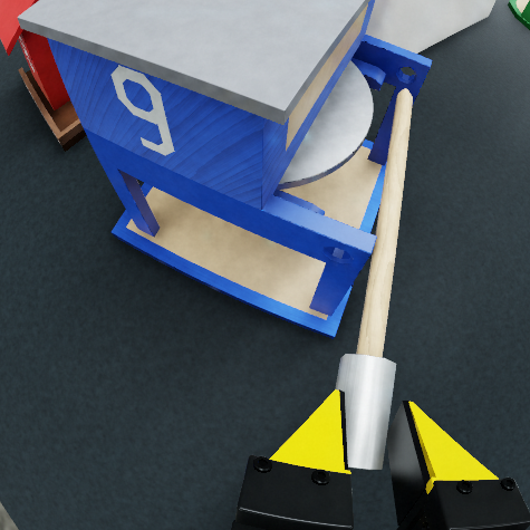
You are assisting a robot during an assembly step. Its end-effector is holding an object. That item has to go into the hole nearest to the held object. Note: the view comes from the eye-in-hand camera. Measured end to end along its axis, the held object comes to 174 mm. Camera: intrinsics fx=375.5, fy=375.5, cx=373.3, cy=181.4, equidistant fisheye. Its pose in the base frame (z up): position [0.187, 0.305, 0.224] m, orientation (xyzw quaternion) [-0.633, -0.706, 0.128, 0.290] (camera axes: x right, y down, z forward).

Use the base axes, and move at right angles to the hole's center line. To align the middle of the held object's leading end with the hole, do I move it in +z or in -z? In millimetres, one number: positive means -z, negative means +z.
3.5

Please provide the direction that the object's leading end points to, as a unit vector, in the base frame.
[-0.99, 0.12, -0.04]

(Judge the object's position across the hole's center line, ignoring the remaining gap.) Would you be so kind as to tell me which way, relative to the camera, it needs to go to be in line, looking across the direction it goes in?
Away from the camera

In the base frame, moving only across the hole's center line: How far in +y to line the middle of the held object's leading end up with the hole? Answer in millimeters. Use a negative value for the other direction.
-2.4

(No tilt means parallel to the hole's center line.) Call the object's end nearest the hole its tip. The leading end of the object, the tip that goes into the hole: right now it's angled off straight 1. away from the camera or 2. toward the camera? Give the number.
1

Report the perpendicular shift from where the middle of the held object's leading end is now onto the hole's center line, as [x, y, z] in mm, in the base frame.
[-0.7, -2.4, -3.5]

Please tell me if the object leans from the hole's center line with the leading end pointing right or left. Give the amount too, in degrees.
8 degrees left

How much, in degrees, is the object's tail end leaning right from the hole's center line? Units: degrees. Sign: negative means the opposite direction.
8

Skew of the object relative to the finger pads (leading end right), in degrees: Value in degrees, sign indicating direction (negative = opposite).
0
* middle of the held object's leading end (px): (405,91)
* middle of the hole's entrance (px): (406,74)
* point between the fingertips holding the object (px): (360,410)
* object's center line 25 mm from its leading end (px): (401,121)
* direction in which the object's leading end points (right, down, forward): [0.14, -0.77, 0.62]
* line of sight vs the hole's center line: 37 degrees
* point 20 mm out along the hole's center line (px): (398,94)
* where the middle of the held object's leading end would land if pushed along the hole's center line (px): (412,71)
